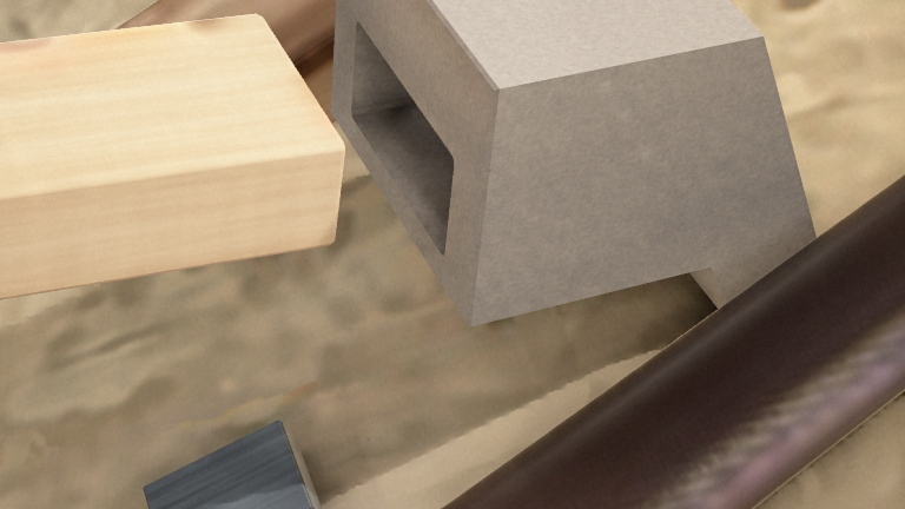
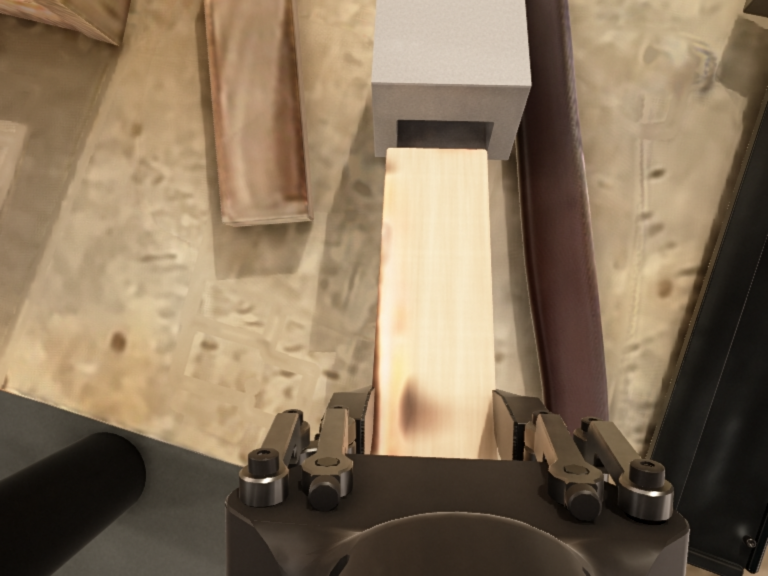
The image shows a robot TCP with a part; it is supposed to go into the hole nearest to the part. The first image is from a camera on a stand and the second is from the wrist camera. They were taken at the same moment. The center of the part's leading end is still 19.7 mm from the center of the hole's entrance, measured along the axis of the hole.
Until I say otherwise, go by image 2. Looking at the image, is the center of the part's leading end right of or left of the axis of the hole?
Left

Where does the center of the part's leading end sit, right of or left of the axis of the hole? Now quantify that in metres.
Left, 0.004 m

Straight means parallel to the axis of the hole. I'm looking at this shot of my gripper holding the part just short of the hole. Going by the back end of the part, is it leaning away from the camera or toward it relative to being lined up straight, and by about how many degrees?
Toward the camera, 4°

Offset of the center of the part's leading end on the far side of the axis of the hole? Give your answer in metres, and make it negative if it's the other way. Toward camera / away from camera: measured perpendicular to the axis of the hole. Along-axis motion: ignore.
-0.004

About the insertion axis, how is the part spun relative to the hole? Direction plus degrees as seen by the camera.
CCW 2°

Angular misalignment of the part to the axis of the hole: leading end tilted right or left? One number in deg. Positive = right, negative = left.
0

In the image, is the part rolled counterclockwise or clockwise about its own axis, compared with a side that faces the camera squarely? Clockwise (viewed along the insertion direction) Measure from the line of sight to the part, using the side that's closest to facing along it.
Clockwise
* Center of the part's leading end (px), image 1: [298, 125]
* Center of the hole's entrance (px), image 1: [399, 136]
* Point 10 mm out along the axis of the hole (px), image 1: [352, 145]
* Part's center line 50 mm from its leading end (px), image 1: [40, 161]
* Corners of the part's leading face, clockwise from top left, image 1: [261, 10], [349, 144], [336, 247], [254, 109]
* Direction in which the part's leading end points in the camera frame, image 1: [0.91, -0.16, 0.39]
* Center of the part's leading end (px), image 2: [435, 163]
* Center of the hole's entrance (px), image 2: [443, 136]
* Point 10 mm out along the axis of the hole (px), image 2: [443, 152]
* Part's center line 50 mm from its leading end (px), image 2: [434, 252]
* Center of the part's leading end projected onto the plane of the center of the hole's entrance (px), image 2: [435, 130]
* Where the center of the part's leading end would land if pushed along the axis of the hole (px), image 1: [392, 107]
